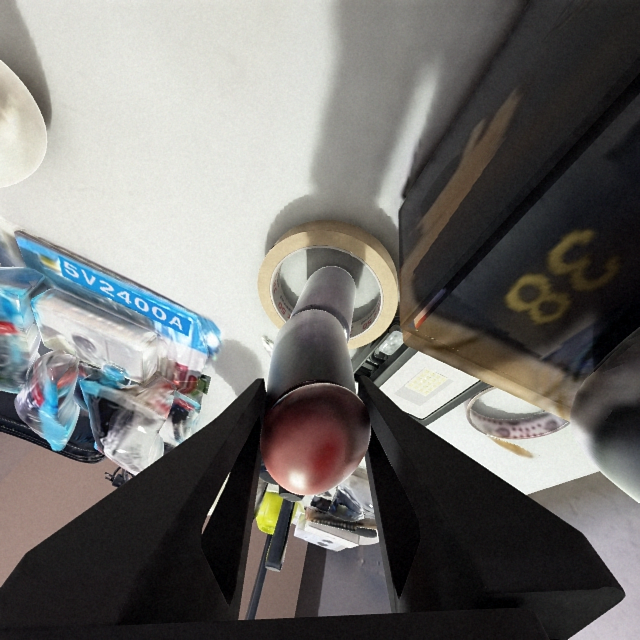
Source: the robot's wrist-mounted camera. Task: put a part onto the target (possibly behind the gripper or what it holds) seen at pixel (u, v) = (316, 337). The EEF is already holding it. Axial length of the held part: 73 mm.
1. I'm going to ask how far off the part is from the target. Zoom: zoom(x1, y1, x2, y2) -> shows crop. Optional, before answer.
zoom(150, 260, 450, 560)
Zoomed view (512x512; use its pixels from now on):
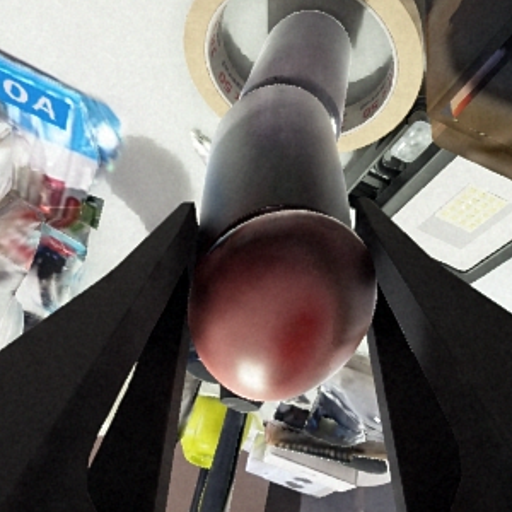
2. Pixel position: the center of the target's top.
(283, 132)
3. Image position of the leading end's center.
(271, 155)
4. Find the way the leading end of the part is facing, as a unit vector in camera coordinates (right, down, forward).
[-0.05, -0.37, 0.93]
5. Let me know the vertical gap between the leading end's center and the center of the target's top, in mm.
17.4 mm
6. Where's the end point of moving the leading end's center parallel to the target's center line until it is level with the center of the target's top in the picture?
(282, 120)
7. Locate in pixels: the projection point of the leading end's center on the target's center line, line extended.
(273, 166)
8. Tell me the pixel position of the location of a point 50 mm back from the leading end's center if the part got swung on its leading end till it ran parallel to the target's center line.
(226, 298)
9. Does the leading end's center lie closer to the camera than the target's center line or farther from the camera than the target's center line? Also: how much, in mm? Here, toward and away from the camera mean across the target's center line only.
Closer, 5.1 mm
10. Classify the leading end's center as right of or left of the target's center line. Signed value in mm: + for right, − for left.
-1.7
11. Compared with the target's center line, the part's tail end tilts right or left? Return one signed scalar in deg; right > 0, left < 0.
9
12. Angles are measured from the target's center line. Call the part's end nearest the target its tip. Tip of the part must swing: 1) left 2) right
2
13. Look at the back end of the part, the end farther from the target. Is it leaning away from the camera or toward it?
Toward it
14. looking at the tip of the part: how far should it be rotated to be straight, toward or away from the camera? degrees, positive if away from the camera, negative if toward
-19°
